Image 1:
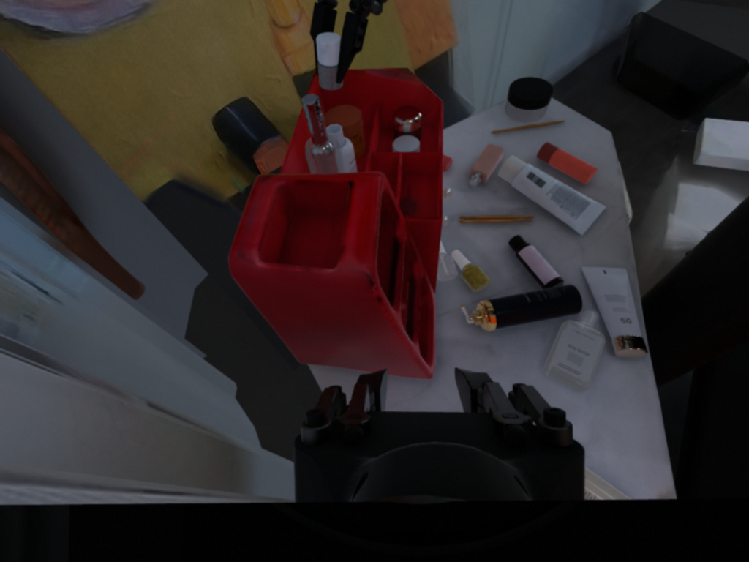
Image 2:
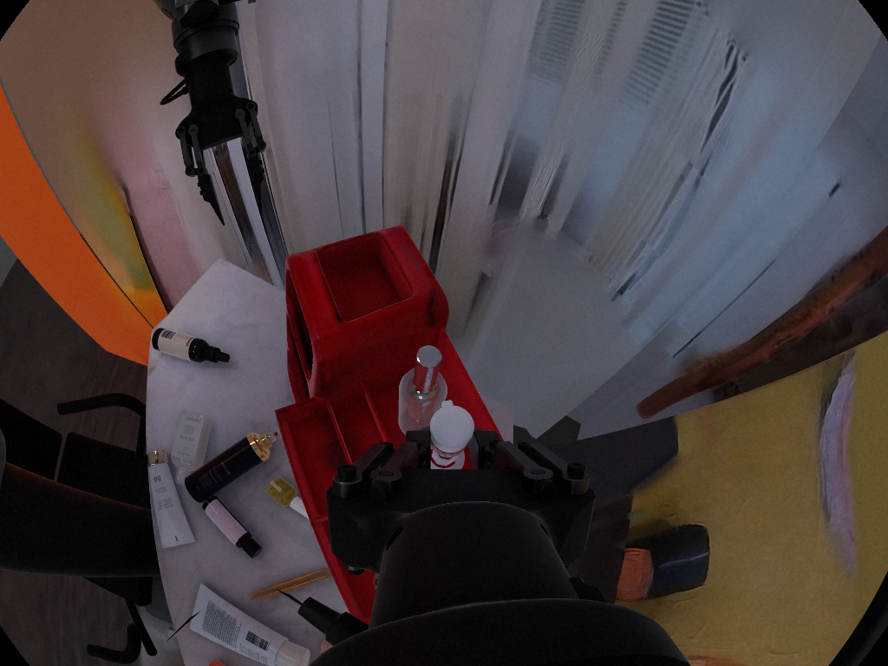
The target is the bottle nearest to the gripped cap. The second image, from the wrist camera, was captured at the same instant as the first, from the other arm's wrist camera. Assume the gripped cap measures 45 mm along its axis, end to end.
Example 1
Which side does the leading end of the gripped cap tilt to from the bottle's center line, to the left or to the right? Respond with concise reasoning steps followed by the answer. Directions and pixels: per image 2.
Leading end at (448, 438)
30 mm back along its center line: (450, 431)
If it were straight, that would be at (455, 425)
The difference has a component of 4.3 px to the left
At about 1.73 px/mm, that's 4.3 / 1.73 = 2.5 mm
Its upper end leans asin(2.5 / 30) = 5° that way, so its leading end points to the right
Answer: right

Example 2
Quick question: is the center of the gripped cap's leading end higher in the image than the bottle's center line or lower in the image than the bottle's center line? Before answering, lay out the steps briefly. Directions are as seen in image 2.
Leading end at (448, 438), bottle at (446, 449)
Gap along the axis ≈ 51.5 mm
Pushed straight on, it lands at (440, 455)
Its miss has a component of 6.0 px toward the bottom of the picture
Scale that way ≈ 1.22 px/mm
Offset = 6.0 / 1.22 = 4.9 mm
Answer: lower

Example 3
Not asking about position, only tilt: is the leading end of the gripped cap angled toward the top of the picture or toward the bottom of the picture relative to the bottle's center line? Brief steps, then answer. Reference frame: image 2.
Leading end at (448, 438)
30 mm back along its center line: (450, 431)
If it were straight, that would be at (455, 425)
The difference has a component of 5.3 px toward the bottom of the picture
At about 1.65 px/mm, that's 5.3 / 1.65 = 3.2 mm
Its upper end leans asin(3.2 / 30) = 6° that way, so its leading end points toward the top of the picture
Answer: up
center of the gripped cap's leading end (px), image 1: (331, 84)
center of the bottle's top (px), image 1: (333, 129)
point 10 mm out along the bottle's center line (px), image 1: (332, 121)
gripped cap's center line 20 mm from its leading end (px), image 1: (330, 64)
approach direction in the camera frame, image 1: [0.09, 0.53, 0.84]
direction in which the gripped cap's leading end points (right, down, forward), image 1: [-0.04, 0.58, 0.82]
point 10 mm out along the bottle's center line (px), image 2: (448, 446)
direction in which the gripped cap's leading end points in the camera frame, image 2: [-0.03, 0.43, 0.90]
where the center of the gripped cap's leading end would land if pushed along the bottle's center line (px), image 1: (339, 128)

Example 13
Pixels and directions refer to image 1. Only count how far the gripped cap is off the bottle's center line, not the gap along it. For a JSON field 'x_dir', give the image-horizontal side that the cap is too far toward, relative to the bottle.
right

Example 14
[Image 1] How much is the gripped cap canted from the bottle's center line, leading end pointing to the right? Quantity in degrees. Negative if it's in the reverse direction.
-8
